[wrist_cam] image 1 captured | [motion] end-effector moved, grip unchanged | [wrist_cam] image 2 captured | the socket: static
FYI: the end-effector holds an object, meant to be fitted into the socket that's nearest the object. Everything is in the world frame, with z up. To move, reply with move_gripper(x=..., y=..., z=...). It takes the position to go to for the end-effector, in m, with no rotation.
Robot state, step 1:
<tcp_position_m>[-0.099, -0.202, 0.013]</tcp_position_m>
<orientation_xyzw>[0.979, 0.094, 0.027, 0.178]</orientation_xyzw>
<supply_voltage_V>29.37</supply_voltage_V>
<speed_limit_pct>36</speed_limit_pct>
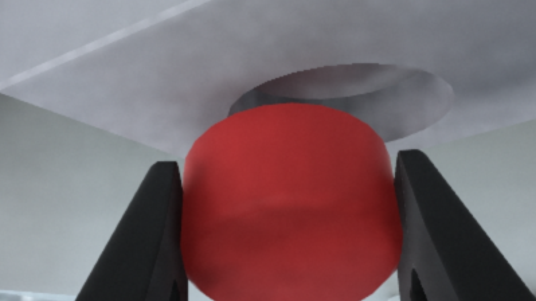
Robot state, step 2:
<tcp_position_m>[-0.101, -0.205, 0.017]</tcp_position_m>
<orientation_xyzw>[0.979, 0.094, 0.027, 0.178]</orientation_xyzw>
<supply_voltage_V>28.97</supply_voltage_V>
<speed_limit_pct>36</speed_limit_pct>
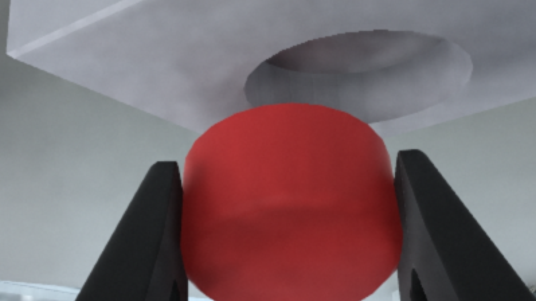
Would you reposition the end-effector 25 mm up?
move_gripper(x=-0.101, y=-0.205, z=0.042)
